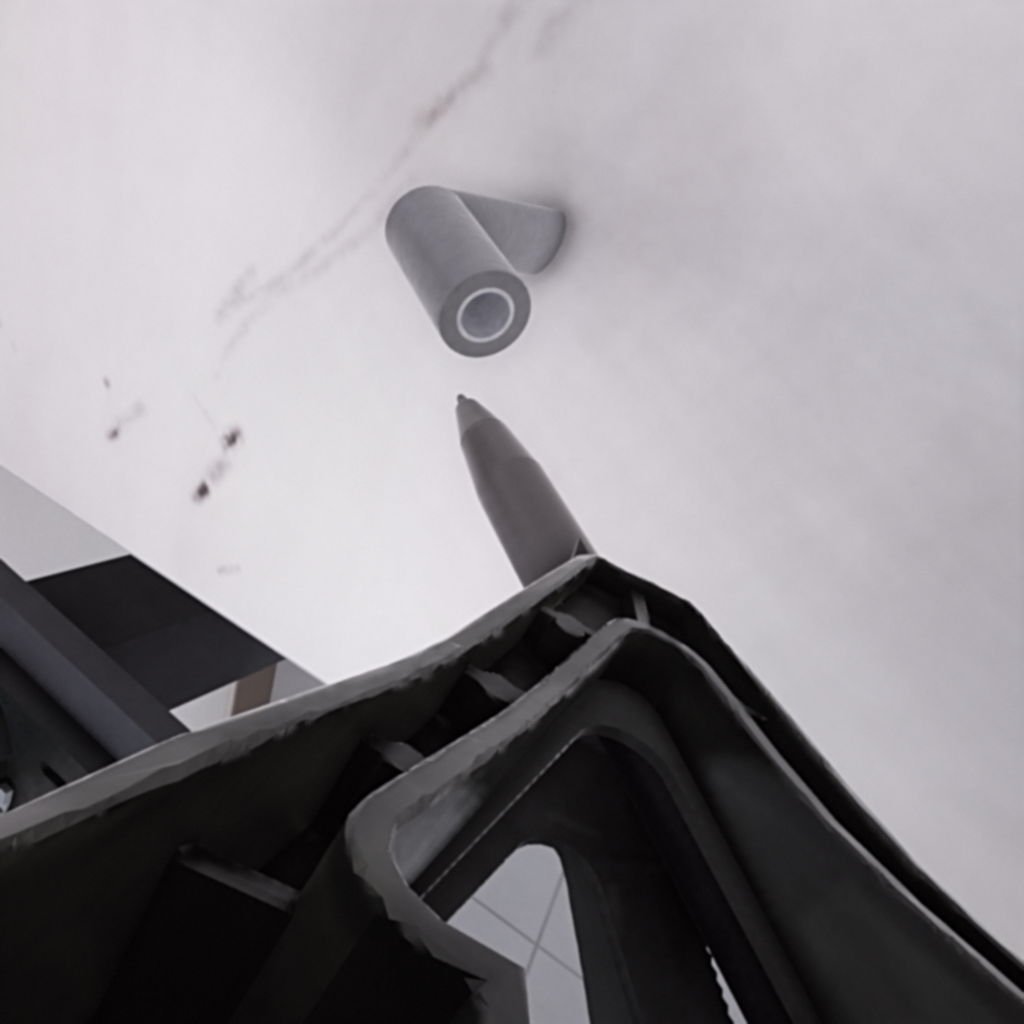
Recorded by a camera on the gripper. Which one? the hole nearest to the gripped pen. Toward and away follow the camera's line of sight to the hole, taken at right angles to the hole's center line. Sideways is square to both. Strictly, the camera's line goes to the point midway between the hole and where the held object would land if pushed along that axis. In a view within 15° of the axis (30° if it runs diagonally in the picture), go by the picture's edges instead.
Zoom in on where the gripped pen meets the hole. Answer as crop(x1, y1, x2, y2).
crop(270, 210, 620, 560)
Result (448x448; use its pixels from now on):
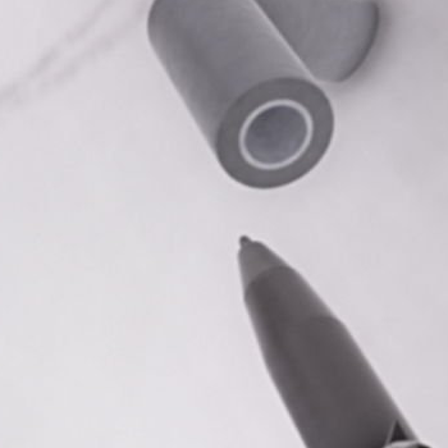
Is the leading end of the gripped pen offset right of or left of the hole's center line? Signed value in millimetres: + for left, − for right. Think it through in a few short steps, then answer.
Leading end at (242, 238), hole at (276, 135)
Gap along the axis ≈ 15.7 mm
Pushed straight in, it lands at (201, 165)
Its miss has a component of 79.3 px left
Scale that way ≈ 8.21 px/mm
Offset = 79.3 / 8.21 = 9.7 mm
Final answer: 9.7
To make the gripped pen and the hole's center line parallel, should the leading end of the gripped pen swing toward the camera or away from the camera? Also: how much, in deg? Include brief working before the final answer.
If it were straight, the gripped pen would be seen about 40° from end-on
It's seen about 36° from end-on
Its tail end leans 40 - 36 = 4° toward the camera, so its leading end points away from the camera
Final answer: toward, 4°
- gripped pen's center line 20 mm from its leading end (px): (302, 342)
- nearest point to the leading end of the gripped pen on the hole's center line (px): (323, 205)
